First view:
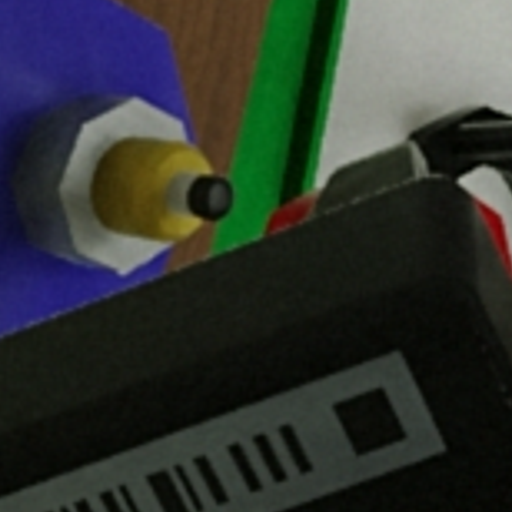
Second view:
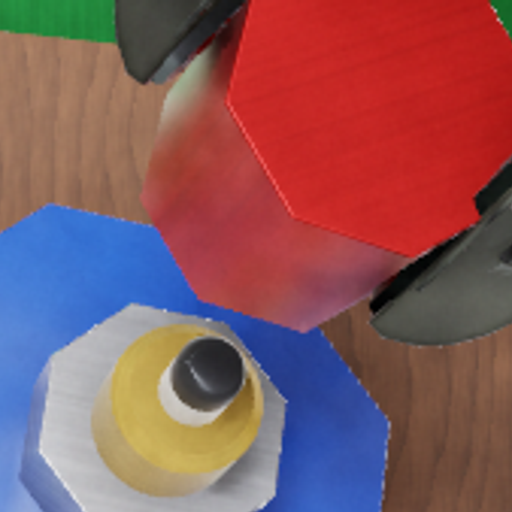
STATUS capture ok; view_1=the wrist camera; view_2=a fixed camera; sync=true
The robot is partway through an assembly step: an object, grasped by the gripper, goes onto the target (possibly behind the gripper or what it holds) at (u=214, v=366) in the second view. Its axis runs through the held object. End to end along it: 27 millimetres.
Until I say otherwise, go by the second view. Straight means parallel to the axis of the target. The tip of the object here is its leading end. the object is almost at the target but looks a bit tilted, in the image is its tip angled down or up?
its tip is angled up.
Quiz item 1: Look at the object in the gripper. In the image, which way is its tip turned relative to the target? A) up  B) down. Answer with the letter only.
A
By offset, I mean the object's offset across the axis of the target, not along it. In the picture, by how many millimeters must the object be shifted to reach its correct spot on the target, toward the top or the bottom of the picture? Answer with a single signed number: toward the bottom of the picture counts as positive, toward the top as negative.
+9.3 mm
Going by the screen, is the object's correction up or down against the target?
The correction is down on the screen.
